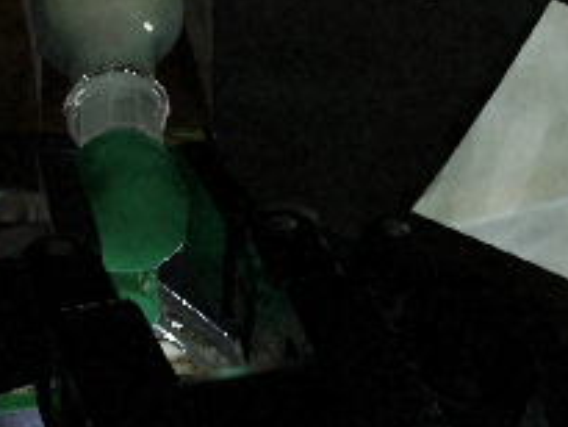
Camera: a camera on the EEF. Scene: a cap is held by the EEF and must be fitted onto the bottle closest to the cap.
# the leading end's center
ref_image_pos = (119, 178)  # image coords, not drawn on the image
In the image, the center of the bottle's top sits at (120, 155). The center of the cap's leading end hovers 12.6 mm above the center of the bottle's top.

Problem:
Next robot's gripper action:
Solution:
Swing the cap's rear end 7.4° to the left and 7.6° away from the viewer, pivoting on its leading end. Shift the cap 4 mm away from the viewer. Then guide it straight on.

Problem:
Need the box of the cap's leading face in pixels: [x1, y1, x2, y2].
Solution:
[63, 129, 174, 224]

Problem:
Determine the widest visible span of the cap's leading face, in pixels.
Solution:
113

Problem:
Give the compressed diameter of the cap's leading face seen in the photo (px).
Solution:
92

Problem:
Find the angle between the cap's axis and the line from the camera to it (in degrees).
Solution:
34.7

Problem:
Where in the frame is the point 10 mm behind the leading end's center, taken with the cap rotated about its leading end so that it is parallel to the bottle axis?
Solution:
(121, 210)

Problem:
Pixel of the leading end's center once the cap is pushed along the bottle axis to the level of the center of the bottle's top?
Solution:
(115, 142)
